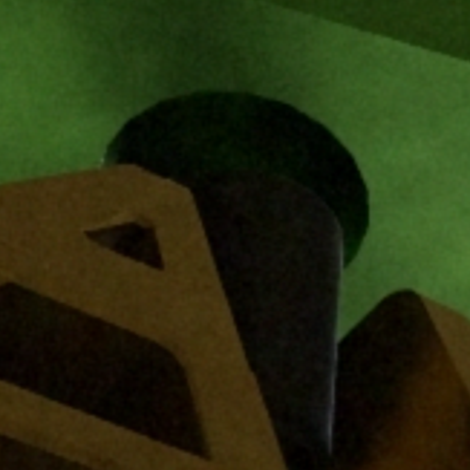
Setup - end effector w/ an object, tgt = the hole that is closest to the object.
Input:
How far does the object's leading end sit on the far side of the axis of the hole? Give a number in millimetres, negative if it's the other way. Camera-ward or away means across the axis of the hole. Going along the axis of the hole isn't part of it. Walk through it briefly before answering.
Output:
Leading end at [239, 236], hole at [232, 203]
Gap along the axis ≈ 4.0 mm
Pushed straight in, it lands at [246, 198]
Its miss has a component of 7.4 px to the near side
Scale that way ≈ 11.3 px/mm
Offset = 7.4 / 11.3 = 0.7 mm
So: -0.7

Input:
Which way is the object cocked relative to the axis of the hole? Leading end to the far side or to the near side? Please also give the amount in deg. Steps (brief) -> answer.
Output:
If it were straight, the object would be seen about 41° from end-on
It's seen about 49° from end-on
Its back end leans 49 - 41 = 8° to the far side, so its leading end points to the near side
So: 8° to the near side
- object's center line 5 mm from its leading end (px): [235, 295]
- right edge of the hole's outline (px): [367, 231]
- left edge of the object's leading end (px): [135, 223]
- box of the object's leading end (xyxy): [135, 164, 342, 302]
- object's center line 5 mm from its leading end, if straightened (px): [229, 286]
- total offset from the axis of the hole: 1.1 mm
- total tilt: 10°
